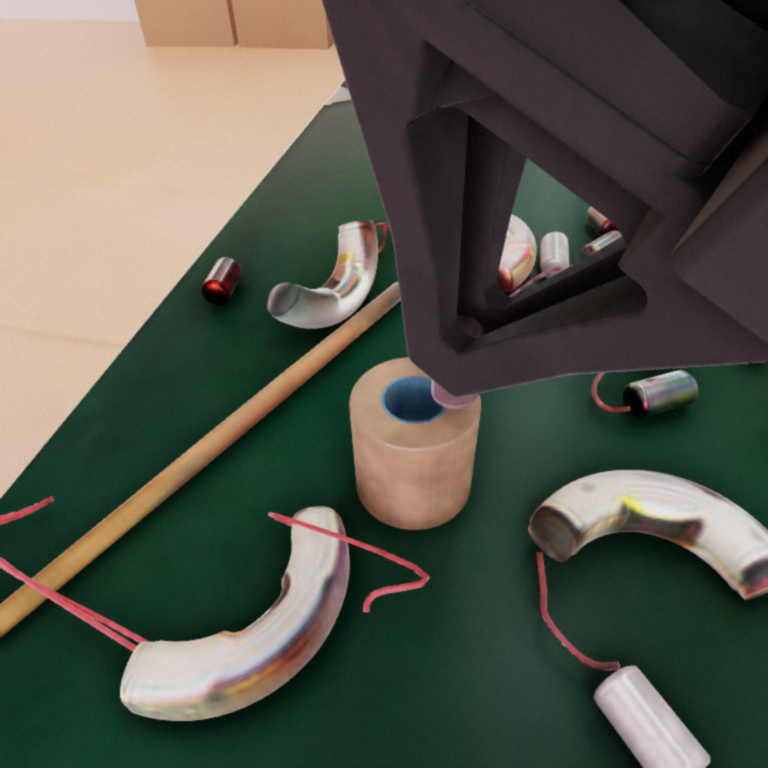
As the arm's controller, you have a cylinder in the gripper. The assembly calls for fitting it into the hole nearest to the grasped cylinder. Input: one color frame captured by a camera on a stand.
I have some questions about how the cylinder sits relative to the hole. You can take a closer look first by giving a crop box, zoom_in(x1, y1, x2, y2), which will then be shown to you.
zoom_in(340, 250, 580, 490)
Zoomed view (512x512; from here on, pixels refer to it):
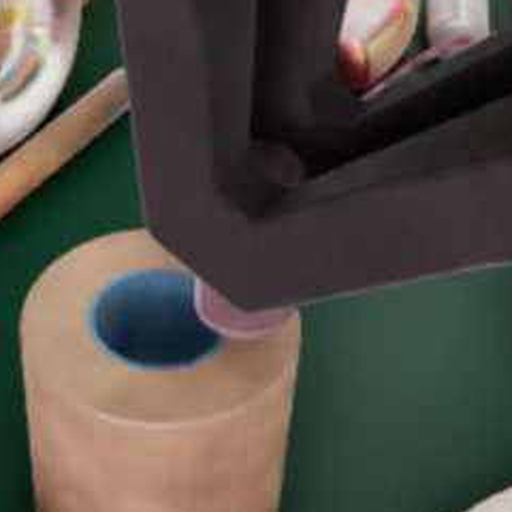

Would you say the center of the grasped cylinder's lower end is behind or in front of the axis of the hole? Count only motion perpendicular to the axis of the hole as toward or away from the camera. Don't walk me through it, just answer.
In front

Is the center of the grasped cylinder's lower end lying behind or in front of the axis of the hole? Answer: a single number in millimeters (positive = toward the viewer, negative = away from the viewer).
2

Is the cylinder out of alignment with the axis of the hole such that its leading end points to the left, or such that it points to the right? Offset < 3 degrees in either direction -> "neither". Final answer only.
neither

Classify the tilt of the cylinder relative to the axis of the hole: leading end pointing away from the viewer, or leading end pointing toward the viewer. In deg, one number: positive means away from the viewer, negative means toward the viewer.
-1

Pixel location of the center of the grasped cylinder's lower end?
(244, 308)

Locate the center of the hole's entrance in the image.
(159, 317)

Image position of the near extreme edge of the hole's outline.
(155, 365)

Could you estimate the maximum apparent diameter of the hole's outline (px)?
132 px

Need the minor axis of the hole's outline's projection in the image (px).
92 px

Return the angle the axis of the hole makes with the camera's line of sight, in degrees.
46 degrees

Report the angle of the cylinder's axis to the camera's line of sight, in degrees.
47 degrees

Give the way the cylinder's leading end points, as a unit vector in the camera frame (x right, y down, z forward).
[0.04, 0.74, 0.67]

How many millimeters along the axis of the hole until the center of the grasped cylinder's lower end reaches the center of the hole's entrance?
4 mm

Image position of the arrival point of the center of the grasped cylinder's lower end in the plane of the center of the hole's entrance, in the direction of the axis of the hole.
(242, 337)

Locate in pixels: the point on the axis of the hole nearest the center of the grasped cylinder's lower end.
(160, 288)
